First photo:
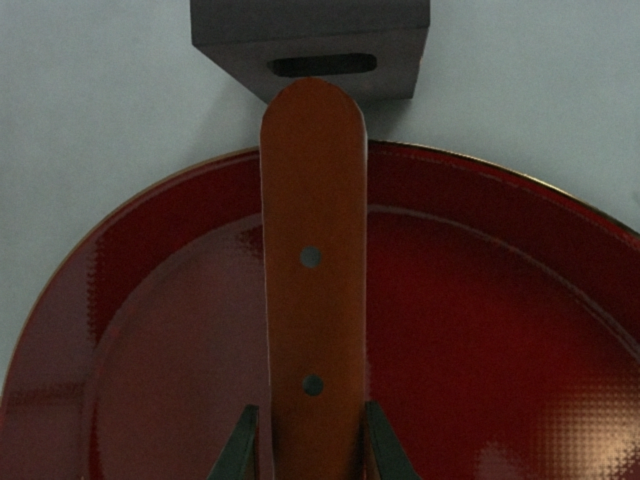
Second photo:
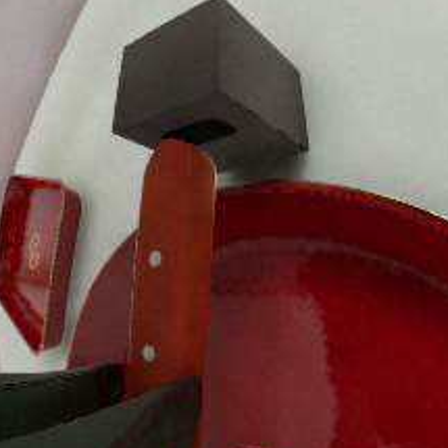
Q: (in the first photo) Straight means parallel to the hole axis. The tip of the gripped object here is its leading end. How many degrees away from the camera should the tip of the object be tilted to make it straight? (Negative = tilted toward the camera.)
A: -5.0°
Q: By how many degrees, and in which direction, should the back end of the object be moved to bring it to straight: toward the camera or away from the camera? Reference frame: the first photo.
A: 5.0°, away from the camera
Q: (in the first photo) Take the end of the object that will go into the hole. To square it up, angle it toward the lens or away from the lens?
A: Toward the lens
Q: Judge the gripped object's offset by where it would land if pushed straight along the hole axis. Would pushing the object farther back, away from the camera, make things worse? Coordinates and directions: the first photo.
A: No
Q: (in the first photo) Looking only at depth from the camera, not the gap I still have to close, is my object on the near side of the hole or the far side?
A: It's on the near side.
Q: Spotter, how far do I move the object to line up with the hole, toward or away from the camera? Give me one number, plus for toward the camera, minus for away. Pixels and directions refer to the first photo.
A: -8 mm
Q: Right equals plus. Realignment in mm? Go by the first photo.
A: 3 mm
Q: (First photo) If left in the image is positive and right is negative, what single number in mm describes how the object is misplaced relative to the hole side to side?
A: +3 mm
